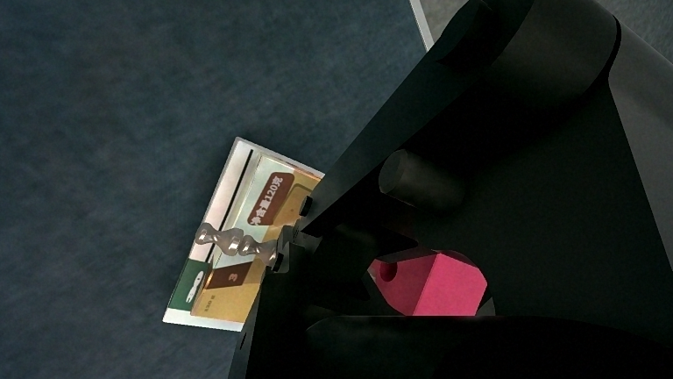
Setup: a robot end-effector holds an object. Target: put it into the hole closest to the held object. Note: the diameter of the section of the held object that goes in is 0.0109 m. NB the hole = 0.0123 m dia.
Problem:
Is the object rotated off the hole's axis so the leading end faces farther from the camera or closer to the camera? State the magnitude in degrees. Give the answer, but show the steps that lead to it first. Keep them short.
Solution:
If it were straight, the object would be seen about 53° from end-on
It's seen about 55° from end-on
Its tail end leans 55 - 53 = 2° farther from the camera, so its leading end points closer to the camera
Final answer: closer, 2 deg
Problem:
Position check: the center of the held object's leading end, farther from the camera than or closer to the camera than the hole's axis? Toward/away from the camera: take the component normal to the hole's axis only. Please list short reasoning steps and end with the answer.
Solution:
Leading end at (370, 278), hole at (388, 268)
Gap along the axis ≈ 3.0 mm
Pushed straight in, it lands at (375, 280)
Its miss has a component of 10.4 px farther from the camera
Scale that way ≈ 1.34 px/mm
Offset = 10.4 / 1.34 = 7.8 mm
Final answer: farther
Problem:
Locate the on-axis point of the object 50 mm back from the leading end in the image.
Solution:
(273, 252)
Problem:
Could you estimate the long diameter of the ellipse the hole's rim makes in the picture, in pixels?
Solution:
27 px
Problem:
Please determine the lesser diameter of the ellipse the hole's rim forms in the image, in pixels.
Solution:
17 px
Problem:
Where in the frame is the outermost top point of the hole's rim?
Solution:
(390, 255)
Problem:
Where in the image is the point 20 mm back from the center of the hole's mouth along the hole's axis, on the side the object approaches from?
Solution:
(353, 258)
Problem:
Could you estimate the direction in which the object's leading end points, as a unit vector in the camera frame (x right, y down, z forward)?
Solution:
[0.86, 0.35, 0.38]
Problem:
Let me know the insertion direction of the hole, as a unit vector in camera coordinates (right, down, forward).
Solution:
[0.84, 0.34, 0.42]
